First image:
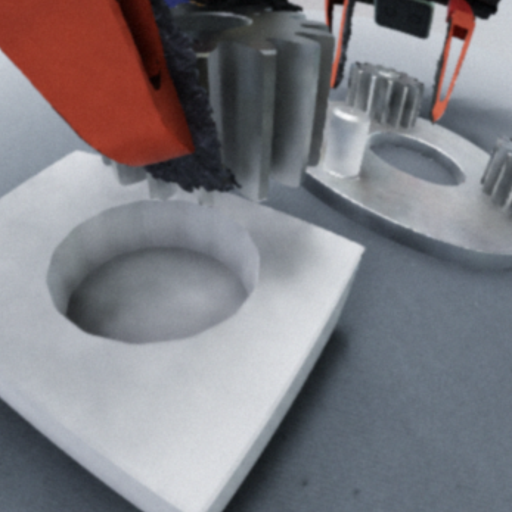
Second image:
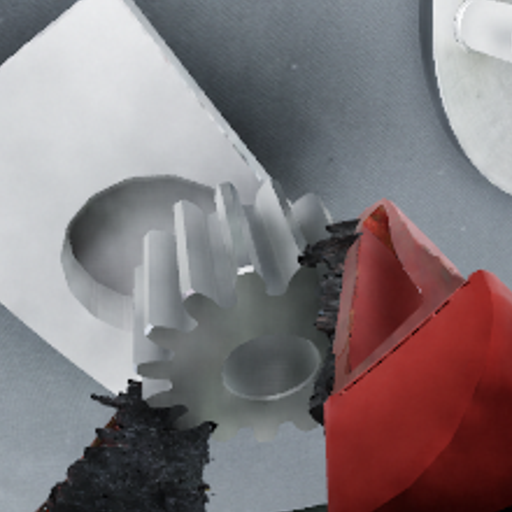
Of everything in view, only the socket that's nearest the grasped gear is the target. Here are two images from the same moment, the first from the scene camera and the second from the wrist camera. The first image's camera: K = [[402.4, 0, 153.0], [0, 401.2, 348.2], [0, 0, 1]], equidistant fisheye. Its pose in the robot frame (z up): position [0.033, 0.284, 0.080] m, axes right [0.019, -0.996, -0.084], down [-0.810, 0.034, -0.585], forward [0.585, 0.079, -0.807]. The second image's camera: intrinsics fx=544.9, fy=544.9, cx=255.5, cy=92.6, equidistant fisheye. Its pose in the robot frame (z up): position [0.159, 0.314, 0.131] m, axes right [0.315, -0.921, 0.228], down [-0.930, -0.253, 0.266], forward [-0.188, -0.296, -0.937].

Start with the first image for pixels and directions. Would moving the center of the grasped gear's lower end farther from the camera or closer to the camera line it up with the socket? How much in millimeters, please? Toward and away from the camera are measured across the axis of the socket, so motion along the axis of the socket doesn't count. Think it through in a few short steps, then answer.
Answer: The first image: leading end at (210, 142), socket at (151, 257)
The second image: leading end at (245, 274), socket at (157, 262)
Let g be the gap along the axis, d the offset away from the first image's camera, and s the offset to the right in the first image
s ≈ 12.9 mm
In the first image it looks 21.7 mm out along the axis: 0.76 g + 0.65 d - 0.07 s = 21.7
In the second image it looks 4.5 mm out along the axis: 0.55 g - 0.78 d + 0.29 s = 4.5
Solving: g = 19.1 mm, d = 12.5 mm
=> Closer, 12.5 mm
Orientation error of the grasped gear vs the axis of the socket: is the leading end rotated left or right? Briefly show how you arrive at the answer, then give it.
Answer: Leading end at (210, 142)
20 mm back along its center line: (205, 47)
If it were straight, that would be at (208, 45)
The difference has a component of 4.1 px left
At about 5.87 px/mm, that's 4.1 / 5.87 = 0.7 mm
Its rear end leans asin(0.7 / 20) = 2° that way, so its leading end points right
=> Right
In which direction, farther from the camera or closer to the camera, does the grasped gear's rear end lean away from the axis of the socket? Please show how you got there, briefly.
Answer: If it were straight, the grasped gear would be seen about 65° from end-on
It's seen about 61° from end-on
Its rear end leans 65 - 61 = 4° closer to the camera, so its leading end points farther from the camera
=> Closer
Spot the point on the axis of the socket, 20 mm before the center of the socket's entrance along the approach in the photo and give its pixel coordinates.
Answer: (141, 171)
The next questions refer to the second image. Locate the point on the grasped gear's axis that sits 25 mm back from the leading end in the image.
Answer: (270, 368)
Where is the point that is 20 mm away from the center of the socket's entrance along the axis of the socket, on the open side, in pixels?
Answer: (165, 317)
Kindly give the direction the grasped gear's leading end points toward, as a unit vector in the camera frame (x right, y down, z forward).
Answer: [-0.17, -0.33, 0.93]
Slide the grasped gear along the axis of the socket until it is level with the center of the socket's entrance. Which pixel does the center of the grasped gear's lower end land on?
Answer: (227, 226)
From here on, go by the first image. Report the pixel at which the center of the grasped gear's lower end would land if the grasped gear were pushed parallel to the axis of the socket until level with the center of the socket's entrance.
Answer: (210, 219)
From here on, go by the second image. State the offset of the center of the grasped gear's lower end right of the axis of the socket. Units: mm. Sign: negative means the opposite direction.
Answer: 17.2
